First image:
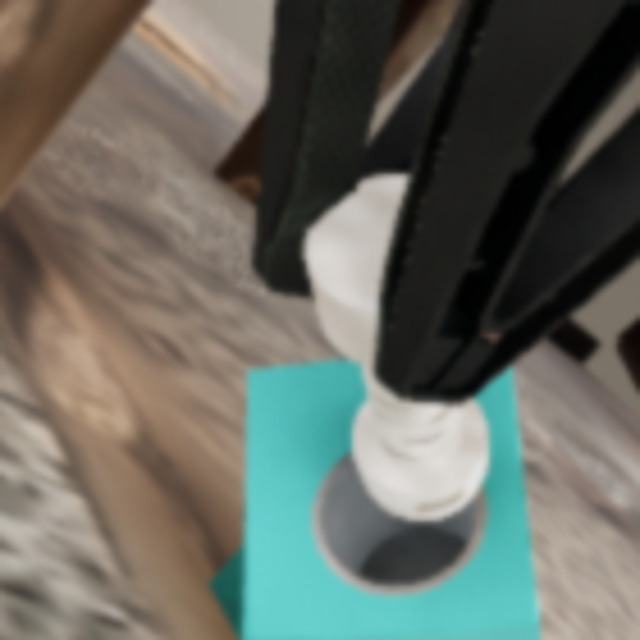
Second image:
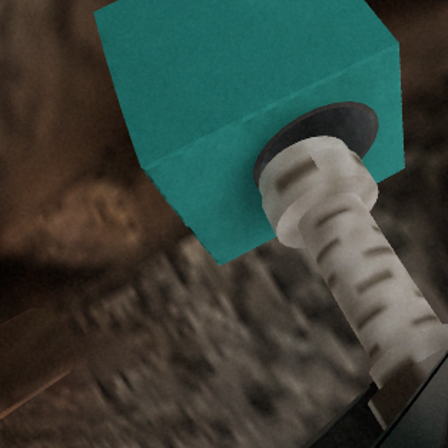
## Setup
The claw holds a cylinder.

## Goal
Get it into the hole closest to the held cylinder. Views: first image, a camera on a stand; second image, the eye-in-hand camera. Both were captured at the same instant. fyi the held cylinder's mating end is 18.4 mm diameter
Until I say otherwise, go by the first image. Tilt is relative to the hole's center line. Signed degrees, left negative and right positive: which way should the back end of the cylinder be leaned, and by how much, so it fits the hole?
-3°
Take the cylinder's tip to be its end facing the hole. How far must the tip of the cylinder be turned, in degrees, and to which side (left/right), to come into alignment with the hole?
3 degrees, right
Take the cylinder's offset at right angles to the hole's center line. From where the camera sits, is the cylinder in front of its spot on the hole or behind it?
behind
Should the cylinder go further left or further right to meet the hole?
left
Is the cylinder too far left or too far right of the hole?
right
